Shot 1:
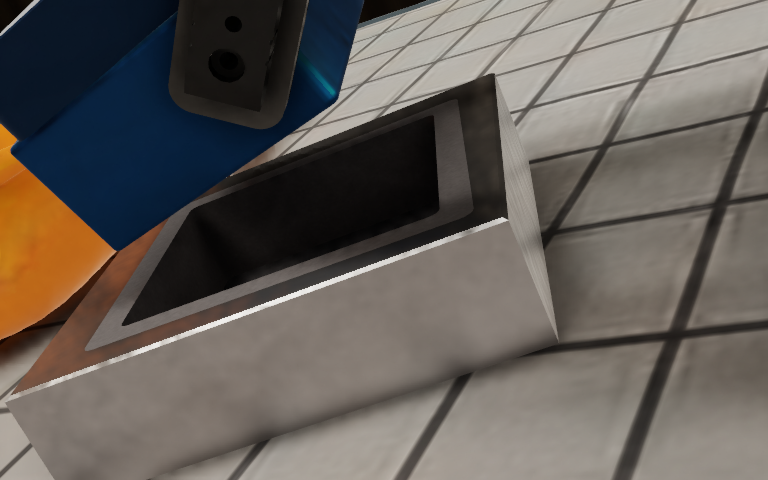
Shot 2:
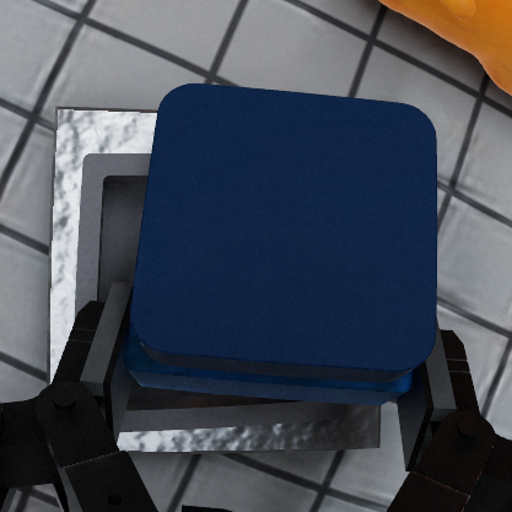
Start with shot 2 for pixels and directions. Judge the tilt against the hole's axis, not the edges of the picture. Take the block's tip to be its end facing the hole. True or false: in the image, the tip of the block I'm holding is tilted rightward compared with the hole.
True
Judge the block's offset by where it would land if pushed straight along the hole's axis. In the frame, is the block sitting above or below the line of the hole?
Above
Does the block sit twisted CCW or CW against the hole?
It sits twisted 8° CW.
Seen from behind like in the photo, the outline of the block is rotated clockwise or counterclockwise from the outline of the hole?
clockwise
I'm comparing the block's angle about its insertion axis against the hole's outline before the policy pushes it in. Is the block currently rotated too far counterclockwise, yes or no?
No.
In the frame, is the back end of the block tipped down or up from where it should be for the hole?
up
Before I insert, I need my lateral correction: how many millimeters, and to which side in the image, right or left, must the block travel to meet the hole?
15.2 mm, left
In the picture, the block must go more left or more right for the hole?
More left
